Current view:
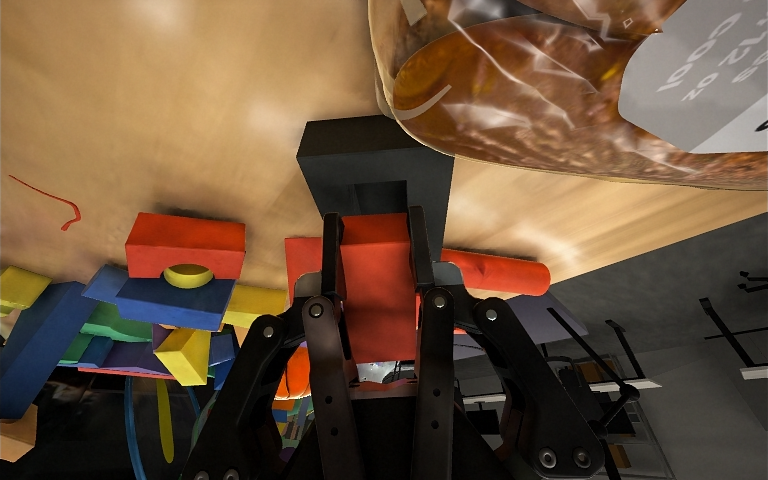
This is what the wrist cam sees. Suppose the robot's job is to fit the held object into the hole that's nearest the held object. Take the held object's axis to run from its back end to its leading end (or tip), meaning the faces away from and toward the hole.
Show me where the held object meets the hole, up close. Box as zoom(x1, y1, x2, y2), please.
zoom(260, 110, 490, 340)
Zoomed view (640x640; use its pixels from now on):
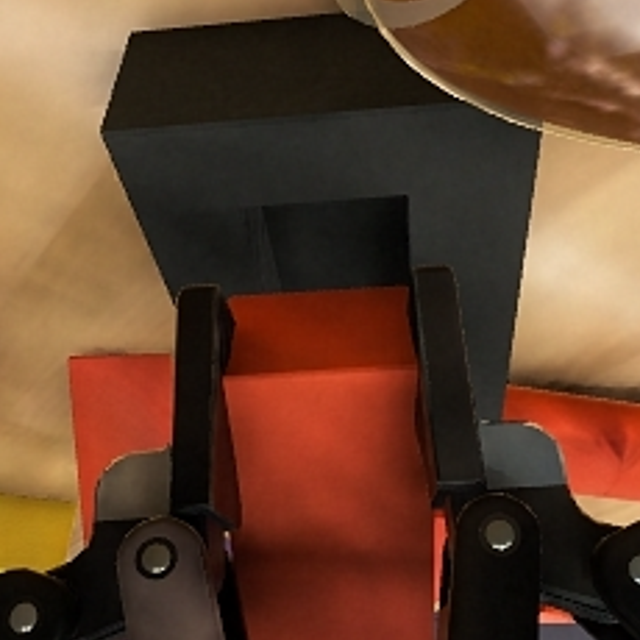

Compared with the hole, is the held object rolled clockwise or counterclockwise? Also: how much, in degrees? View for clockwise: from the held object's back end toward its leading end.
3 degrees clockwise

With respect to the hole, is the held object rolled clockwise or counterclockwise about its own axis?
Clockwise

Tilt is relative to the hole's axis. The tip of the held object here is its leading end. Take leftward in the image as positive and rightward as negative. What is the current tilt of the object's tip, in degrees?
2°

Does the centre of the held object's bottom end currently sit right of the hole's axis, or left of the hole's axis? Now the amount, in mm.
2 mm left

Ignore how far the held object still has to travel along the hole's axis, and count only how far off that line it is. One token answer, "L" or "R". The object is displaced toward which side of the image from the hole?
L

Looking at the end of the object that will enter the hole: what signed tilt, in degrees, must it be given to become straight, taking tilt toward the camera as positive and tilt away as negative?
28°

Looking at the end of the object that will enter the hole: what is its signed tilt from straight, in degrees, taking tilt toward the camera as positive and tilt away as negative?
-28°
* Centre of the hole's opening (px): (339, 313)
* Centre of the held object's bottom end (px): (328, 445)
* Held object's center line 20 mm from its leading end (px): (331, 498)
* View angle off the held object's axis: 32 degrees
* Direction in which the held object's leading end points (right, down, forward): [-0.05, -0.43, 0.90]
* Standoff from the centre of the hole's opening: 39 mm
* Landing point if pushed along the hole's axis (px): (330, 312)
